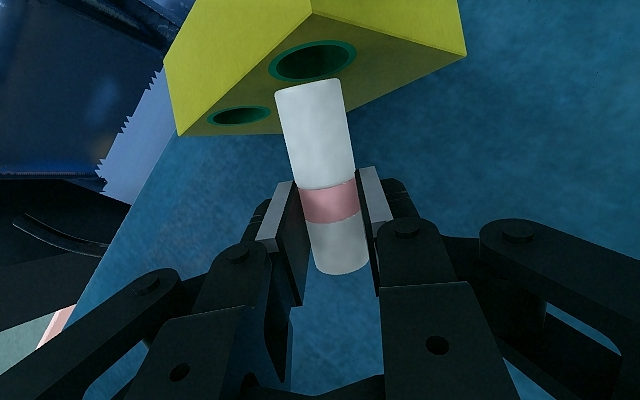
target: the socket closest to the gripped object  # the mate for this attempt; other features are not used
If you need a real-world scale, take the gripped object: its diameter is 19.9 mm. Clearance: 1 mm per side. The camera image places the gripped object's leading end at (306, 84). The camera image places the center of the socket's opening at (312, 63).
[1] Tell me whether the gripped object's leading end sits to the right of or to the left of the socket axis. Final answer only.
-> left

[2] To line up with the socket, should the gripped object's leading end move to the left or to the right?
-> right

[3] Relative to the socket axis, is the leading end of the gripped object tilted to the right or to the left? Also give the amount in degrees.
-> 1° left

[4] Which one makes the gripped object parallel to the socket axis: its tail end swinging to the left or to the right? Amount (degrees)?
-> 1° left

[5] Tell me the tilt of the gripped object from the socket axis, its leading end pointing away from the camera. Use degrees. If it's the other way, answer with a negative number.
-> -17

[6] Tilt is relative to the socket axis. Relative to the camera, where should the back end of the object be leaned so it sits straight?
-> Toward the camera

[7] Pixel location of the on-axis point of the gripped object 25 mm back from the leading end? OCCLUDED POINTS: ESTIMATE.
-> (323, 165)

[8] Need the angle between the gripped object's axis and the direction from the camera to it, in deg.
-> 88

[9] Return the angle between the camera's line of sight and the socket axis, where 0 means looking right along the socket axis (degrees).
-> 68

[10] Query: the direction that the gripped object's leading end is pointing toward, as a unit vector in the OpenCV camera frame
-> [-0.20, -0.93, -0.31]

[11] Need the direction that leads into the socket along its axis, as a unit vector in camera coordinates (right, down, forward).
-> [-0.19, -0.98, -0.01]

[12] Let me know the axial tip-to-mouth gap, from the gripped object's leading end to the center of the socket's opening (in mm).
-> 5.7

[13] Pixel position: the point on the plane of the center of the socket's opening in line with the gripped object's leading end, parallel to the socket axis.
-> (302, 65)

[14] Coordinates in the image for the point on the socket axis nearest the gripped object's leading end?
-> (316, 82)
